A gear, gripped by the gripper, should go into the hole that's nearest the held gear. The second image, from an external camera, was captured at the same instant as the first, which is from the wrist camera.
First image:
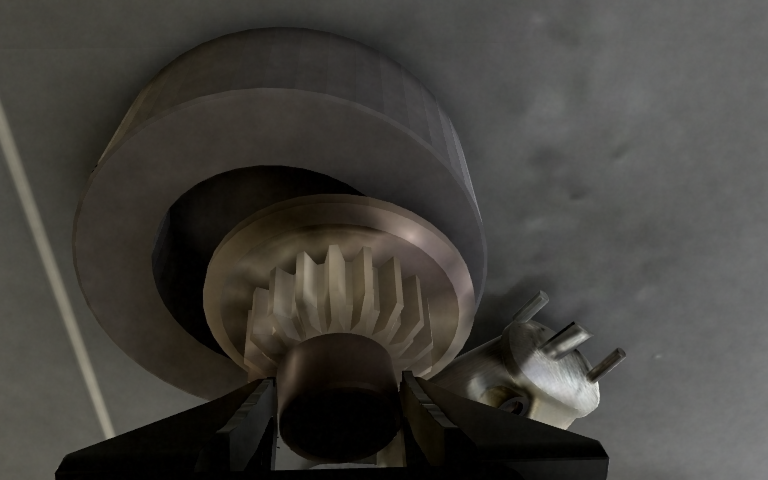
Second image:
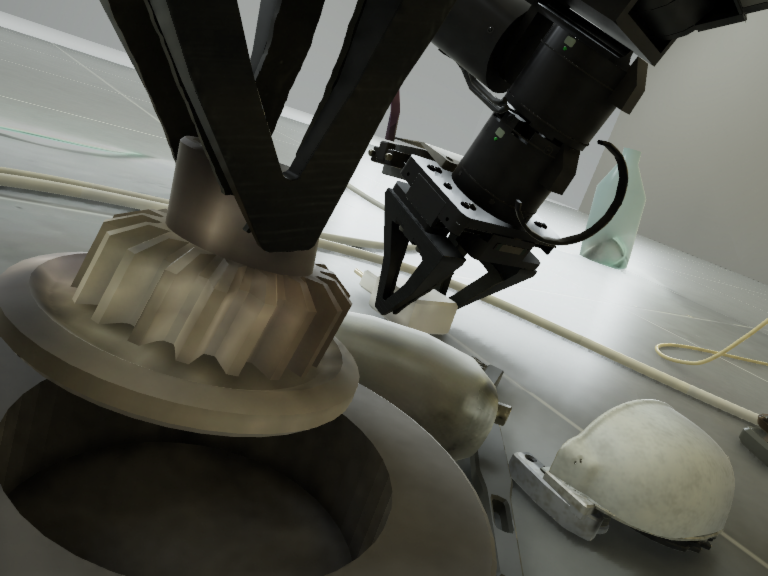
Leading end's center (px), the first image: [341, 299]
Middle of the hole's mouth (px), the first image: [284, 279]
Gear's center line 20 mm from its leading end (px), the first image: [340, 350]
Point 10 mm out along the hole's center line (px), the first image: [281, 300]
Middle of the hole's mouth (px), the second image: [215, 445]
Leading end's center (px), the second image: [190, 344]
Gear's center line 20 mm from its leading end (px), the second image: [218, 265]
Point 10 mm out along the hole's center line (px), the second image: [228, 405]
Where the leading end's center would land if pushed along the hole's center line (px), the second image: [174, 400]
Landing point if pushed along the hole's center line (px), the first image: [341, 268]
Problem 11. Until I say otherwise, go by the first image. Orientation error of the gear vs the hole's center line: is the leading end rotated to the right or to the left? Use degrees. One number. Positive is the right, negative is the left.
0
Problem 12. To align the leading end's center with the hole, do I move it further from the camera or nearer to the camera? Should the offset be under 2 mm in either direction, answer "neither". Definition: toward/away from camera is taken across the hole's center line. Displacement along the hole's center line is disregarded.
Further
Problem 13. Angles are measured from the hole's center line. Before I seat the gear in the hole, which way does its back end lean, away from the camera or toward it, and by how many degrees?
Away from the camera, by 4 degrees.
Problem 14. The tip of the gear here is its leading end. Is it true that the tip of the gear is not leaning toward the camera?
No
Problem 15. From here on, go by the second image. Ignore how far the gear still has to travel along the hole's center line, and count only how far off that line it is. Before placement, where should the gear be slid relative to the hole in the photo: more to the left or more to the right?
It should be slid more to the right.
